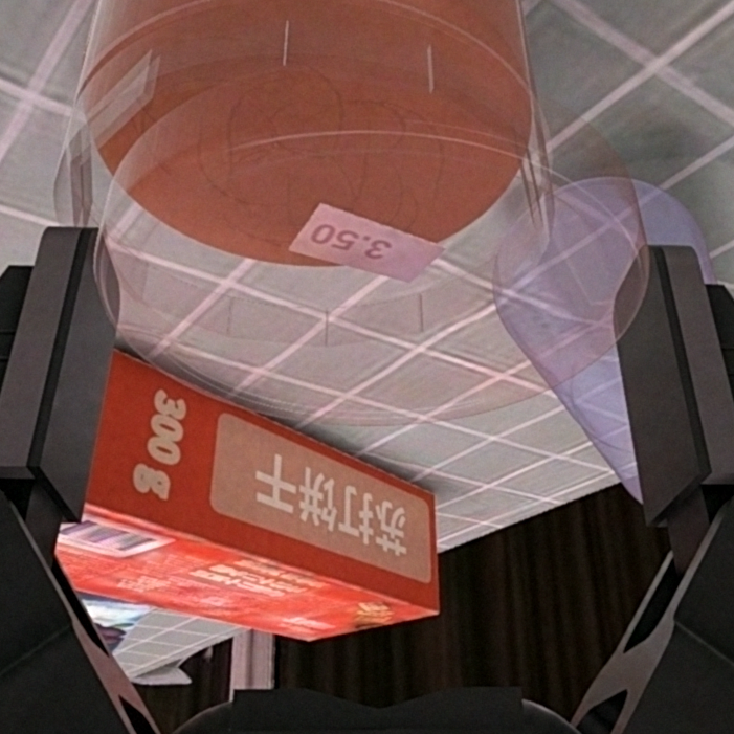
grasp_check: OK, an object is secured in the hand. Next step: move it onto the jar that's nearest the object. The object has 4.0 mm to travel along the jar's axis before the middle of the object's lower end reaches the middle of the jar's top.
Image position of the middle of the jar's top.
(311, 236)
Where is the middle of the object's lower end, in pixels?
(375, 255)
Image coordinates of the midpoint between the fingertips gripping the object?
(375, 245)
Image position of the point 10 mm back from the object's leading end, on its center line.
(375, 308)
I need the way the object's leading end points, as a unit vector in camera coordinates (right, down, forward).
[-0.02, -0.80, 0.59]
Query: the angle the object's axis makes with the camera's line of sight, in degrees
54.0 degrees
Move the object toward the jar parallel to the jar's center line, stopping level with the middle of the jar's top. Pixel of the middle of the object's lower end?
(374, 235)
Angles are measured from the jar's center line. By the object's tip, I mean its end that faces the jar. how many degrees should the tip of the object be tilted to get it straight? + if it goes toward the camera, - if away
+1.6°
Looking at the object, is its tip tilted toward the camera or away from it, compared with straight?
away
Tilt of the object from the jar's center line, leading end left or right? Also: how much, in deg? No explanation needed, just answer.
Right, 0.5 degrees
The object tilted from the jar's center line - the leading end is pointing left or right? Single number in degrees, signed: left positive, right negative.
-0.5
